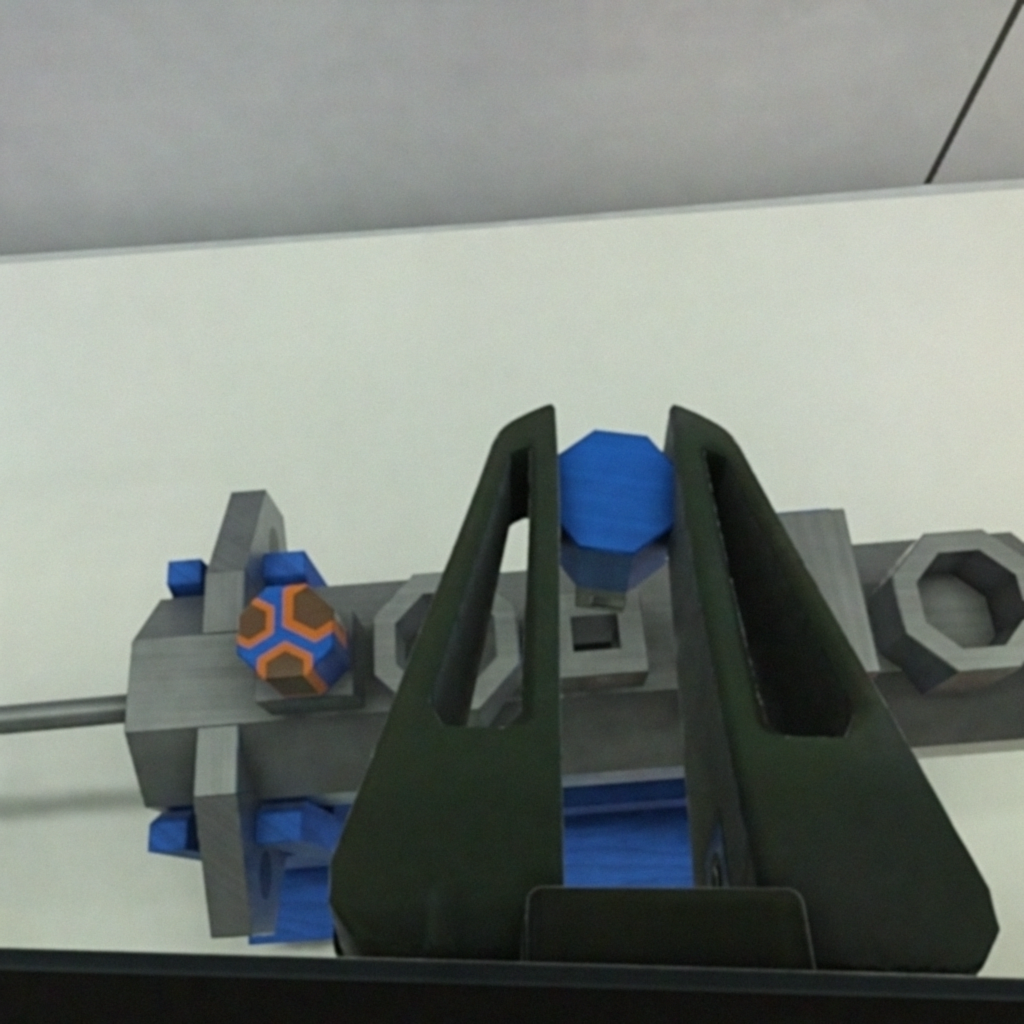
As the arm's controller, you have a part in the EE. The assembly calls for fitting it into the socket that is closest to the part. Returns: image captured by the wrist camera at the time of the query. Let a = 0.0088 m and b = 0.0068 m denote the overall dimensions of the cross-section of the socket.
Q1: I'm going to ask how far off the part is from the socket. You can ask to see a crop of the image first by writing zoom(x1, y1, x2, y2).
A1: zoom(520, 510, 700, 690)
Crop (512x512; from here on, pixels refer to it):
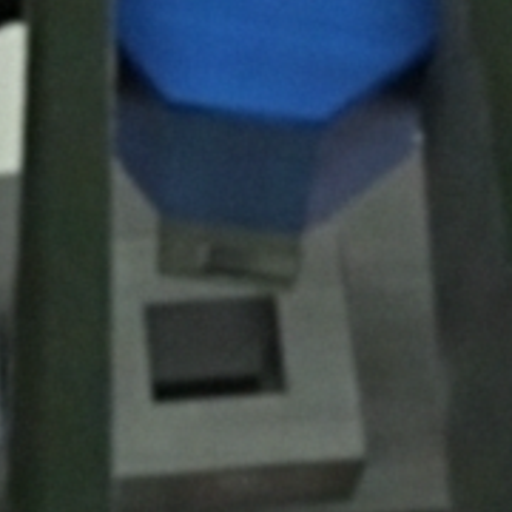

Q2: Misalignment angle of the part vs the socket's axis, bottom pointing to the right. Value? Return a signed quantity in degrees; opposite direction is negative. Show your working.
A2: Bottom at [232, 236]
30 mm back along its center line: [254, 44]
If it were straight, that would be at [263, 37]
The difference has a component of 7.8 px to the left
At about 21.46 px/mm, that's 7.8 / 21.46 = 0.4 mm
Its back end leans asin(0.4 / 30) = 1° that way, so its bottom points to the right
Answer: 1

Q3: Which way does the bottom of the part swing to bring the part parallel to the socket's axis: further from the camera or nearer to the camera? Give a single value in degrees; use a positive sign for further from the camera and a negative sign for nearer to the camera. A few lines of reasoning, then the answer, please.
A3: If it were straight, the part would be seen about 18° from end-on
It's seen about 17° from end-on
Its back end leans 18 - 17 = 1° nearer to the camera, so its bottom points further from the camera
Answer: -1

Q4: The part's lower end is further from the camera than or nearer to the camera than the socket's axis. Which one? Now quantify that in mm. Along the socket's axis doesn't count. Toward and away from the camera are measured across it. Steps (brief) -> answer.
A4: Bottom at [232, 236], socket at [214, 348]
Gap along the axis ≈ 20.8 mm
Pushed straight in, it lands at [215, 337]
Its miss has a component of 11.1 px further from the camera
Scale that way ≈ 15.15 px/mm
Offset = 11.1 / 15.15 = 0.7 mm
Answer: Further, 0.7 mm

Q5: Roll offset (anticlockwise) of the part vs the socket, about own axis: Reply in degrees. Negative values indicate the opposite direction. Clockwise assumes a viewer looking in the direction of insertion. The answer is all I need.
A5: -13

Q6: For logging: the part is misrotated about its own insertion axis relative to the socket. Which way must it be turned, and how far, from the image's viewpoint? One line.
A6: counterclockwise 13 degrees

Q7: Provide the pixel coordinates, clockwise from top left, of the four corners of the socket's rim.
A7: [140, 302], [277, 291], [289, 394], [151, 405]

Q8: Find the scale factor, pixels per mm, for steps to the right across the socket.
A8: 15.8

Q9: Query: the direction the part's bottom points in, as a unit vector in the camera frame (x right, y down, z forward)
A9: [0.05, 0.38, 0.93]
